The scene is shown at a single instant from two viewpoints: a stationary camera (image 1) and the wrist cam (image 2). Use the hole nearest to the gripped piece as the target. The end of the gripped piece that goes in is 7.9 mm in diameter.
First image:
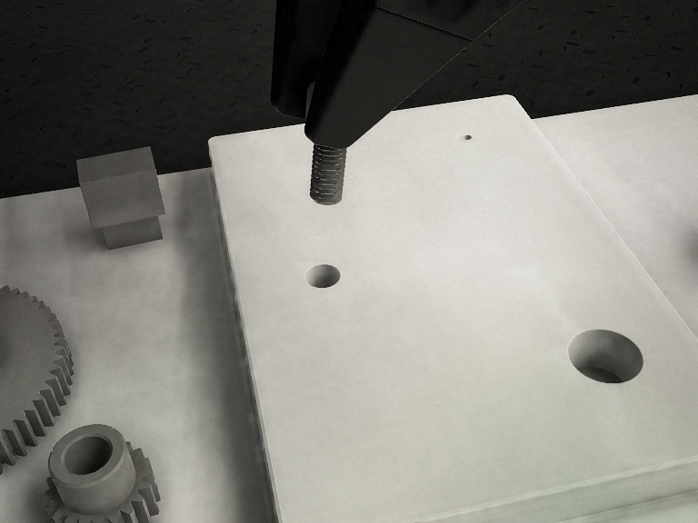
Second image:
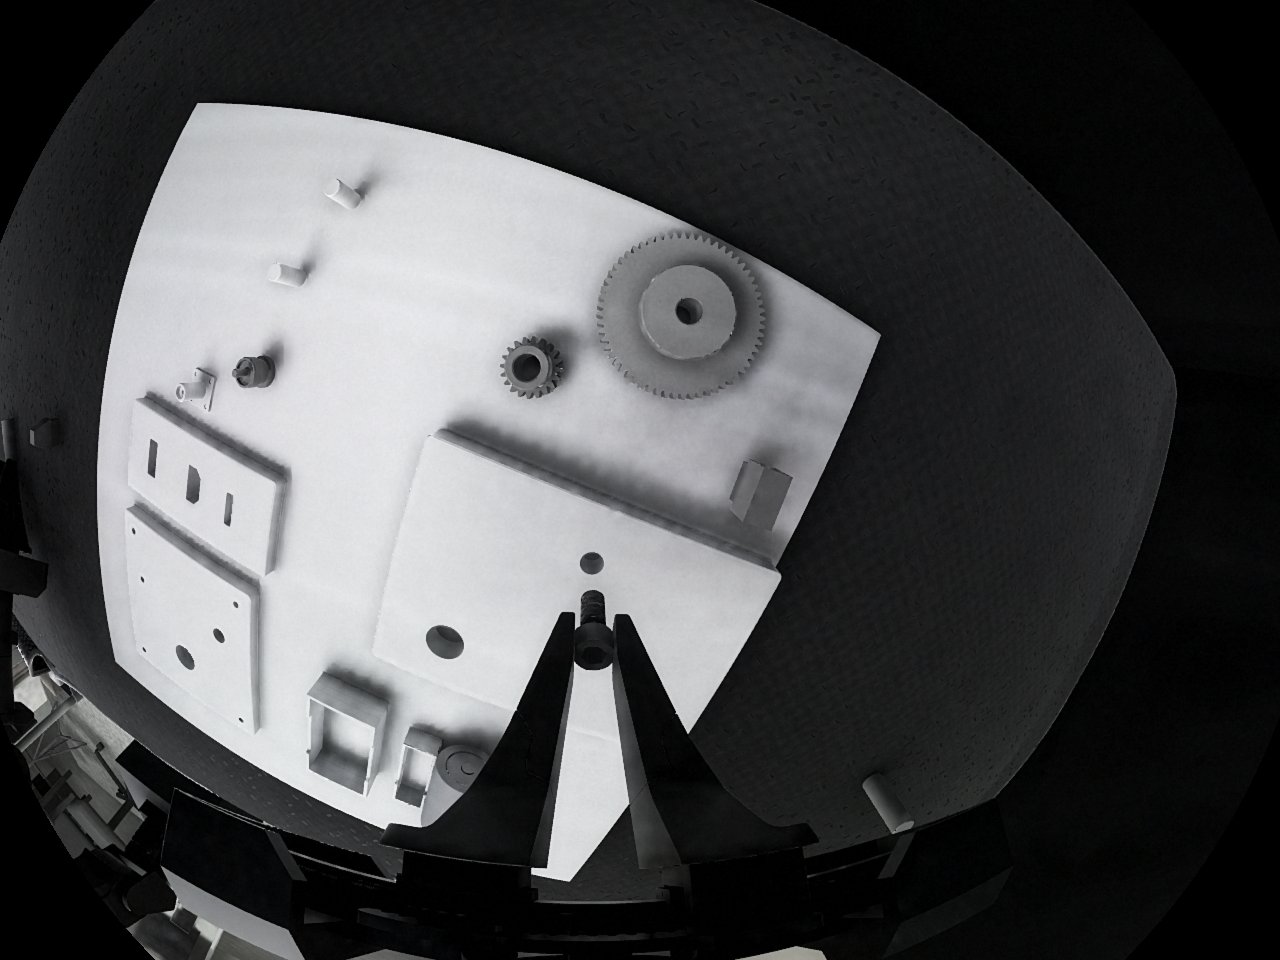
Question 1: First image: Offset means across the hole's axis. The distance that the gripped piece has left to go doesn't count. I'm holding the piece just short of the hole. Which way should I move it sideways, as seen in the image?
Left.
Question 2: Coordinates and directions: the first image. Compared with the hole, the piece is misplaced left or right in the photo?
Right
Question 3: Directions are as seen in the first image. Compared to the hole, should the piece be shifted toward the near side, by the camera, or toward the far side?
Toward the near side, 1 mm.
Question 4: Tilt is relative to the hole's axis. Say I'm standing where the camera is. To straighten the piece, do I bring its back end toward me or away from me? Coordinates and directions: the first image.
Toward
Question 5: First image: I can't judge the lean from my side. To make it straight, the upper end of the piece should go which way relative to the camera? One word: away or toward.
toward
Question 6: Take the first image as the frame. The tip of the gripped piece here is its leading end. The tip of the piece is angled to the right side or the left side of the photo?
It is angled to the left side.
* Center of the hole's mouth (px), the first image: (322, 275)
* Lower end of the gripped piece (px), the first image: (325, 197)
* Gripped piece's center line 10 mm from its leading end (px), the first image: (328, 161)
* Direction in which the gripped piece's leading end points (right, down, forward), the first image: [-0.09, 0.80, 0.59]
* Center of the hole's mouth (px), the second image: (592, 563)
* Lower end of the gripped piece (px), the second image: (592, 598)
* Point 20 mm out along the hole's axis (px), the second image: (592, 586)
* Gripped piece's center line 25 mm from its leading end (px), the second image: (593, 648)
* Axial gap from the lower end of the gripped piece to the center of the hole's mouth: 25 mm
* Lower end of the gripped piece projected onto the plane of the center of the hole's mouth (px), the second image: (592, 569)
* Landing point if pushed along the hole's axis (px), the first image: (329, 272)
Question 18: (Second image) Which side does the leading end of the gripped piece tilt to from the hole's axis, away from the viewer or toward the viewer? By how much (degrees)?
Toward, 8°
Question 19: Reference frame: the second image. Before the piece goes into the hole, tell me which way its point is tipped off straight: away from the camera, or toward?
Toward
